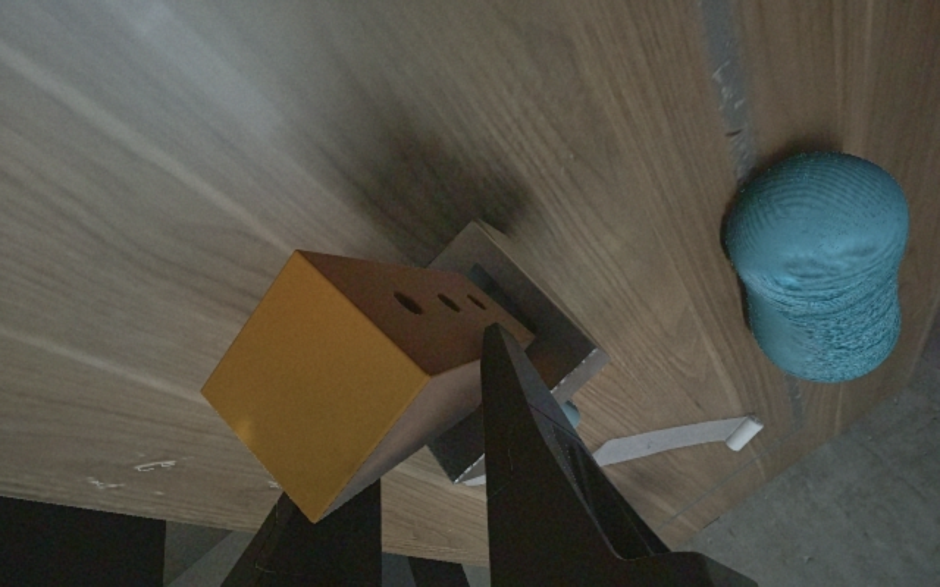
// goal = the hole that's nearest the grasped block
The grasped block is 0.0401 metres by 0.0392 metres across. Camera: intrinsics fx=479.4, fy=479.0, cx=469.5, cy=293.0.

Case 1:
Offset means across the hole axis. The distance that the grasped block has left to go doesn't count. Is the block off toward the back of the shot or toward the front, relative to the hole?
Toward the front
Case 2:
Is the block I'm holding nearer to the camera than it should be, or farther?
It's nearer than it should be.
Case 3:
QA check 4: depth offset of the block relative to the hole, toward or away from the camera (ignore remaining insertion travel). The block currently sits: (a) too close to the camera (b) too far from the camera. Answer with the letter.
a
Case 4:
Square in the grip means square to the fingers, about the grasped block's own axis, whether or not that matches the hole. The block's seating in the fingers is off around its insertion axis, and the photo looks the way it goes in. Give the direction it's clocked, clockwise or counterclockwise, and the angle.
counterclockwise, 25°
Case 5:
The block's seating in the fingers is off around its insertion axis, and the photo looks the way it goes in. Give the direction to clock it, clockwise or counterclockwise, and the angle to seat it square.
clockwise, 25°
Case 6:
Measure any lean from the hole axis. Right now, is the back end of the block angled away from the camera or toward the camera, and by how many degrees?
Toward the camera, 8 degrees
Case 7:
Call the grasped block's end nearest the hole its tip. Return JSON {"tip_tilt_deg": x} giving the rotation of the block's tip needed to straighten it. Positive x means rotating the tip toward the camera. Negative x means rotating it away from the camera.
{"tip_tilt_deg": 8}
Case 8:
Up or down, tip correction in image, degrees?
Down 10°
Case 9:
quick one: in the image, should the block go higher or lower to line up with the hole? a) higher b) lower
a
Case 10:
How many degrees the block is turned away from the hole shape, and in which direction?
5° counterclockwise
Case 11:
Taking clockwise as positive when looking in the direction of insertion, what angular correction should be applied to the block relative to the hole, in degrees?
5°
